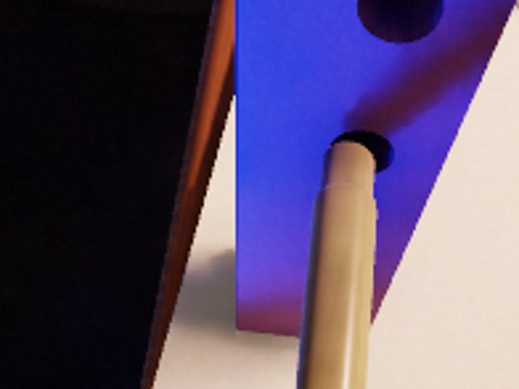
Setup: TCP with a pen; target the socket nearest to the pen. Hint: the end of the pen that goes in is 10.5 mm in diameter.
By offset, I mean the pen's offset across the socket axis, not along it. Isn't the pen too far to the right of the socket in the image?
No
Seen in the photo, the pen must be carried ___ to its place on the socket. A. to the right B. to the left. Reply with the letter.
A
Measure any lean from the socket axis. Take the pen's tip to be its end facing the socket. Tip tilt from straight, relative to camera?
7° away from the camera.
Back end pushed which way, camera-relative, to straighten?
Away from the camera.
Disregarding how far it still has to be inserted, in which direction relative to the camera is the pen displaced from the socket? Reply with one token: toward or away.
toward
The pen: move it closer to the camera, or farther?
Farther
